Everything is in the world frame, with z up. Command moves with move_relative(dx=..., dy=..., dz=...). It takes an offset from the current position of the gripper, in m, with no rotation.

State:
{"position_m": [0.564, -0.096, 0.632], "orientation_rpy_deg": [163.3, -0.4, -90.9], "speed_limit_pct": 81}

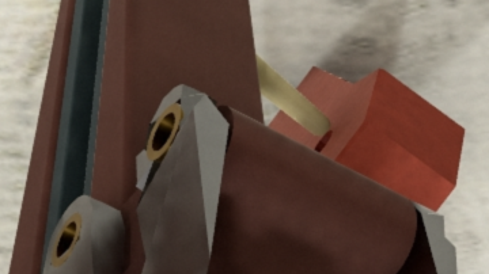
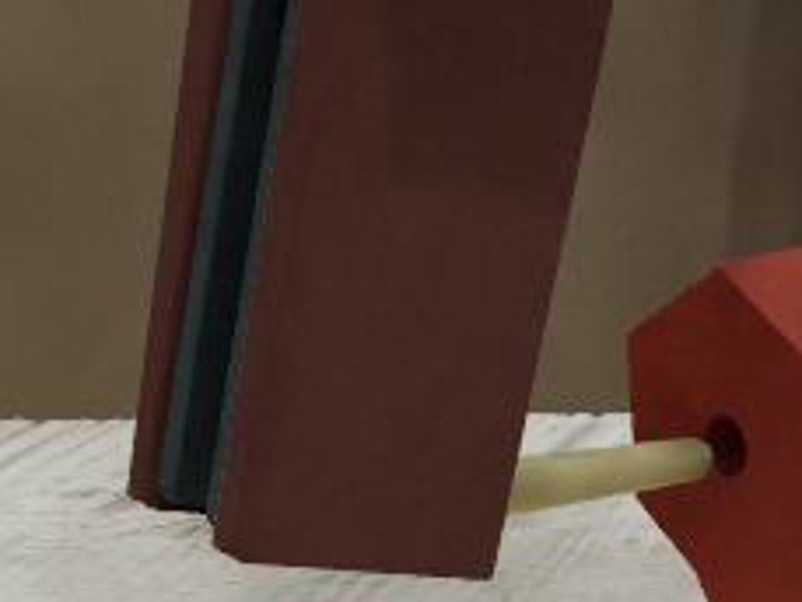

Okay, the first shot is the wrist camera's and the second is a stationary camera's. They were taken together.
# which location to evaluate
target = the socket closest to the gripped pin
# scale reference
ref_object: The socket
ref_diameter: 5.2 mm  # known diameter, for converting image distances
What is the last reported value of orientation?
[163.3, -0.4, -90.9]
